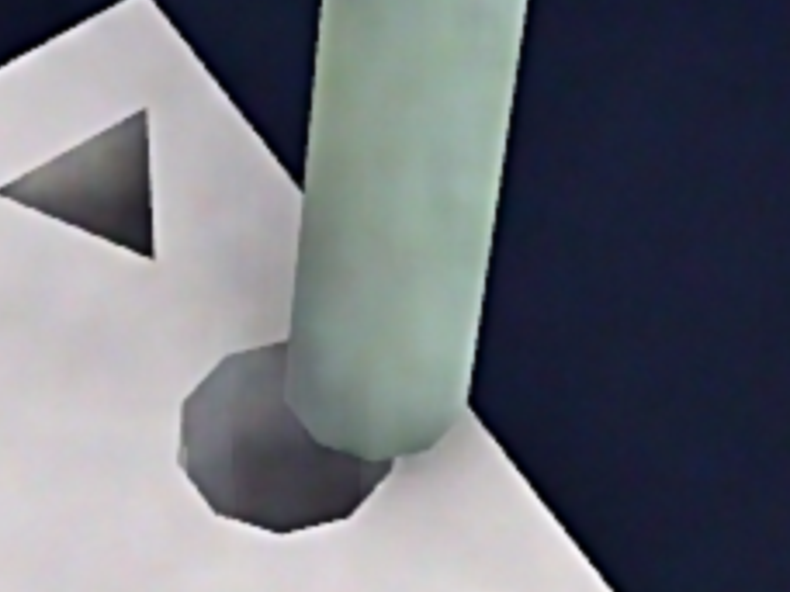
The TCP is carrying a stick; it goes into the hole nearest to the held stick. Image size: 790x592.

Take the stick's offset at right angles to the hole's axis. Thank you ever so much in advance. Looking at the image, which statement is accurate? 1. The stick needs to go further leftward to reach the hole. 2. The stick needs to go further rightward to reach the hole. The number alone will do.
1
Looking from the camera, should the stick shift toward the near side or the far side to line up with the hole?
Near side
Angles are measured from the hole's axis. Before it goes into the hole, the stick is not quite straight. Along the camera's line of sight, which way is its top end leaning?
Away from the camera
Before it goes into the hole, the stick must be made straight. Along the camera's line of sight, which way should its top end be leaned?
Toward the camera
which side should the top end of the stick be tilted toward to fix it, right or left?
left
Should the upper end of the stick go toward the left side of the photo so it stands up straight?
Yes
